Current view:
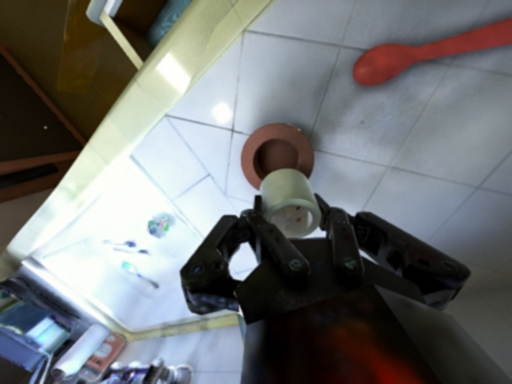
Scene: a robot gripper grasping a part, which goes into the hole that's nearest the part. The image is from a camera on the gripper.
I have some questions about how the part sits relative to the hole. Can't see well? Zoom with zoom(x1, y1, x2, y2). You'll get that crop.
zoom(180, 80, 340, 240)
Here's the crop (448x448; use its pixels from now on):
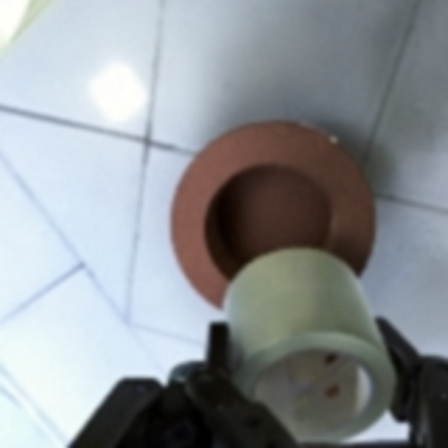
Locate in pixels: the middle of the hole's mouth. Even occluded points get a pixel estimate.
[268, 233]
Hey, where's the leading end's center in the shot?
[291, 308]
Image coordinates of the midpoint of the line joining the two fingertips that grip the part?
[294, 339]
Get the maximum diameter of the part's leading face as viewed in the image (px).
139
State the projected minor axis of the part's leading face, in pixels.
108
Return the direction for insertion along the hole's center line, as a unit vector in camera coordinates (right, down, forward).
[0.19, -0.41, 0.89]
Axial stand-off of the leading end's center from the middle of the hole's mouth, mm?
Unclear when looking along the axis: probably 17 to 38 mm. A side view would help.
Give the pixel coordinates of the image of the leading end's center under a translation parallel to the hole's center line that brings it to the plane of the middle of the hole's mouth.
[292, 289]
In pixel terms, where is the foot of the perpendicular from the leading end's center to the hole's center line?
[263, 246]
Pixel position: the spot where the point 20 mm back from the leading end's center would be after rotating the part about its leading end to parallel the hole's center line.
[289, 329]
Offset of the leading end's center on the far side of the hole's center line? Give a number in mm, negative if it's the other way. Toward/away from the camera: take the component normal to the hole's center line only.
+24
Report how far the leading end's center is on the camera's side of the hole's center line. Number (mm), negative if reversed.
-24
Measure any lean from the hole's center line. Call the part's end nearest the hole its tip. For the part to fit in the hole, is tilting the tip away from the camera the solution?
Yes
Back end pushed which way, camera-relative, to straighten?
Toward the camera.
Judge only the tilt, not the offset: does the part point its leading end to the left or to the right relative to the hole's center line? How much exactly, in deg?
12° left
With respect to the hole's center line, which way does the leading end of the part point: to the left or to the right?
Left
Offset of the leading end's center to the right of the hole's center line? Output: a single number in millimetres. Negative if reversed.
+15
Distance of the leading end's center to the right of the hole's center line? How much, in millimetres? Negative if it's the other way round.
+15
